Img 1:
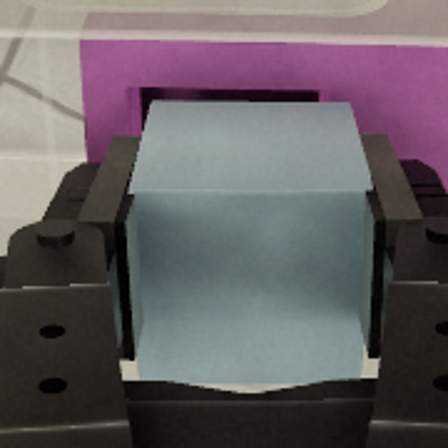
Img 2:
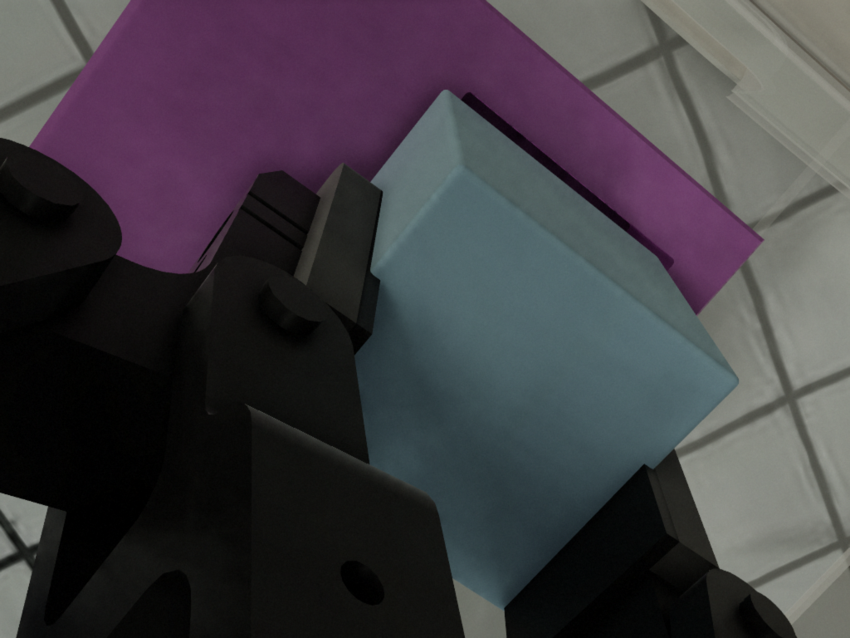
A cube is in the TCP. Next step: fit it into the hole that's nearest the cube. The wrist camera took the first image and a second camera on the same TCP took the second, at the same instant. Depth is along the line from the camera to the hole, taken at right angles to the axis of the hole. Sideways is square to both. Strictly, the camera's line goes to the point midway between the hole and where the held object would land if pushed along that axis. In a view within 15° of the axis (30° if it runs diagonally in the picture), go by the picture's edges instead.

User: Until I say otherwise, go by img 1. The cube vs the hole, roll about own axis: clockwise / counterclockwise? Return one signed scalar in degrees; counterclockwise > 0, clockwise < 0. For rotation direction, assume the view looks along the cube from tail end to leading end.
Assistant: 1
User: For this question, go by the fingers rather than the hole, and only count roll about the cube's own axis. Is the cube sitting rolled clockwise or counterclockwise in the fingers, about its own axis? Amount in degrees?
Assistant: Clockwise, 1°
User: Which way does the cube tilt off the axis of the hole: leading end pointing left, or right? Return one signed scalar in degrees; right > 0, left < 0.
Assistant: 0
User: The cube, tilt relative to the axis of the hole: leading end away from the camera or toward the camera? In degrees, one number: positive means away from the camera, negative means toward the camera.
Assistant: 7
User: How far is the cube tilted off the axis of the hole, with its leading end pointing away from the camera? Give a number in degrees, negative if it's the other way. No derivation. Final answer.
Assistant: 7
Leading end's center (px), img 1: [249, 189]
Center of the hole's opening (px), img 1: [226, 175]
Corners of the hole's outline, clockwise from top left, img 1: [125, 86], [330, 90], [319, 254], [133, 250]
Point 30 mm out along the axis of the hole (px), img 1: [222, 276]
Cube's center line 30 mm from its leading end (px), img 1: [250, 277]
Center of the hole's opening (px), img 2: [487, 286]
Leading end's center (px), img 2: [465, 280]
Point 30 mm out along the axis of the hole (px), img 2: [529, 366]
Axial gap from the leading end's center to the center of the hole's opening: 0.005 m
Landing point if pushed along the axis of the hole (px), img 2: [460, 269]
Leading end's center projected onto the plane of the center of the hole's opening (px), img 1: [249, 174]
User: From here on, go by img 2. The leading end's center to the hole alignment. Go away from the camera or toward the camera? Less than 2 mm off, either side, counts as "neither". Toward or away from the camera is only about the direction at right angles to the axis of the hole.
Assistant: Away
